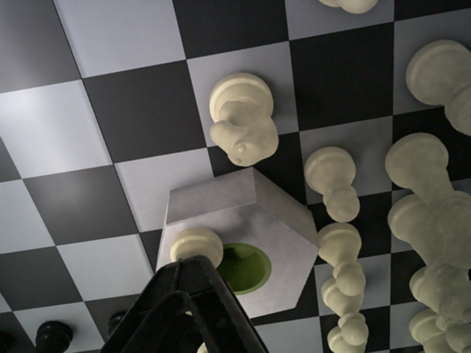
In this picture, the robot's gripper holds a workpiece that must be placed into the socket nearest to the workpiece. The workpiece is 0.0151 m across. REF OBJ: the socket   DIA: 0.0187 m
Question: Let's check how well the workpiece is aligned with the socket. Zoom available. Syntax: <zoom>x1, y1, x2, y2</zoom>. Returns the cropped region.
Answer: <zoom>90, 123, 320, 353</zoom>
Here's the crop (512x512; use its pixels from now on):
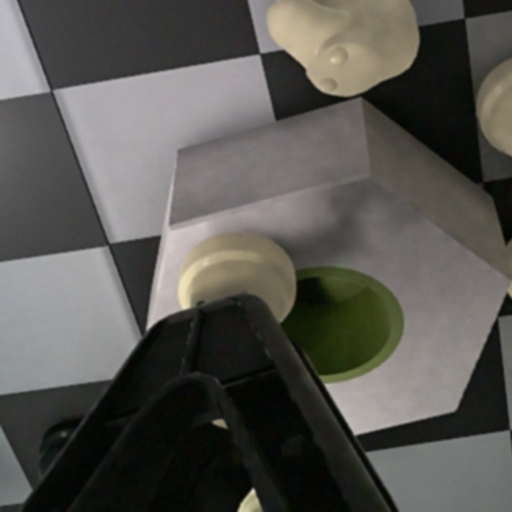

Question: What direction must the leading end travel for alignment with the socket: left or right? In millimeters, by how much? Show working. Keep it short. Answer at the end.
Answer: Leading end at (237, 275), socket at (323, 327)
Gap along the axis ≈ 0.0 mm
Pushed straight in, it lands at (237, 275)
Its miss has a component of 84.8 px left
Scale that way ≈ 7.49 px/mm
Offset = 84.8 / 7.49 = 11.3 mm
Final answer: right, 11.3 mm

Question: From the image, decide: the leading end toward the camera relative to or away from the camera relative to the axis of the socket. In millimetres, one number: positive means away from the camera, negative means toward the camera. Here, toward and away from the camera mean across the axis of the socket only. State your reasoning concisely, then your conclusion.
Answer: Leading end at (237, 275), socket at (323, 327)
Gap along the axis ≈ 0.0 mm
Pushed straight in, it lands at (237, 275)
Its miss has a component of 54.0 px toward the camera
Scale that way ≈ 5.49 px/mm
Offset = 54.0 / 5.49 = 9.8 mm
Final answer: -9.8

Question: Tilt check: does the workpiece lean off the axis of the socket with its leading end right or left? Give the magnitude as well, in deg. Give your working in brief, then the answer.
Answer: Leading end at (237, 275)
10 mm back along its center line: (235, 330)
If it were straight, that would be at (235, 330)
The difference has a component of 0.1 px left
At about 8.13 px/mm, that's 0.1 / 8.13 = 0.0 mm
Its tail end leans asin(0.0 / 10) = 0° that way
Final answer: 0 deg
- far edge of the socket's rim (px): (322, 375)
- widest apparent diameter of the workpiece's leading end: 116 px
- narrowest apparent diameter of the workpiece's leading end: 86 px
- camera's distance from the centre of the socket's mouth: 15.2 cm
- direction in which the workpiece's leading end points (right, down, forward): [-0.04, -0.56, 0.83]
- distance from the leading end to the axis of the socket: 15.0 mm
